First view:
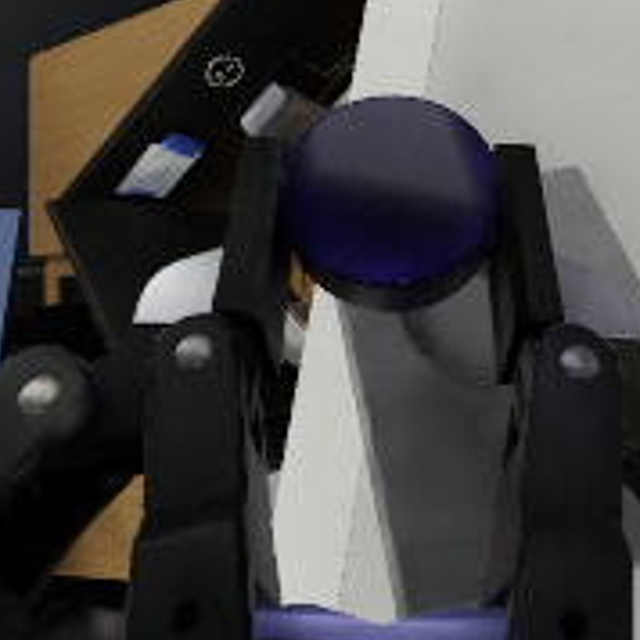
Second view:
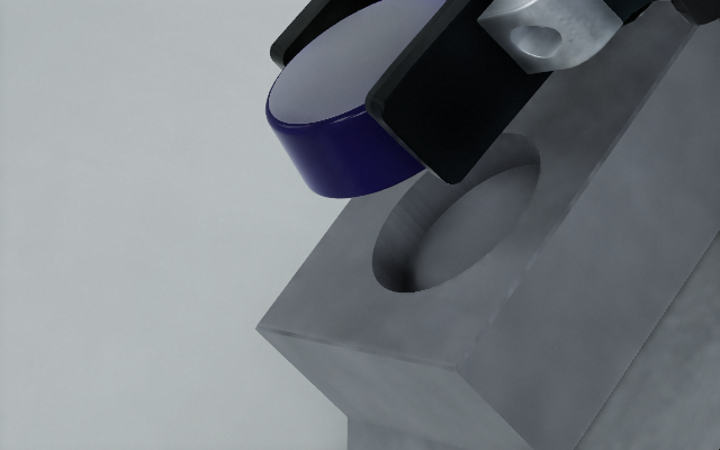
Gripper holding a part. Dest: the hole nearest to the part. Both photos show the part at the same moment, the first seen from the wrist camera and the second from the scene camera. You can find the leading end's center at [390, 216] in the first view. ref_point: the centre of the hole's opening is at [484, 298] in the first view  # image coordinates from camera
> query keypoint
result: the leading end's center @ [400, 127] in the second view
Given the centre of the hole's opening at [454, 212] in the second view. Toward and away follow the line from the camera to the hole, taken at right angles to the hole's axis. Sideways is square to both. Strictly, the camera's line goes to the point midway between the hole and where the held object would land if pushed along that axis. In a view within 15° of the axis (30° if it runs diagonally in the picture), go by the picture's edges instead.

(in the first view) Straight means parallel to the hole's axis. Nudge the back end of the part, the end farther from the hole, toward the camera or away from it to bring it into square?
Away from it
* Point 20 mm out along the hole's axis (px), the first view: [498, 255]
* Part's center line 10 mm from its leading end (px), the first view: [391, 193]
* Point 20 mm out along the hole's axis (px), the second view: [392, 146]
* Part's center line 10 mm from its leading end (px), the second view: [373, 84]
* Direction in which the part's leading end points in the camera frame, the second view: [0.49, 0.74, 0.45]
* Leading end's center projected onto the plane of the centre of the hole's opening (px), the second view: [508, 243]
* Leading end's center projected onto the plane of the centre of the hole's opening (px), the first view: [385, 294]
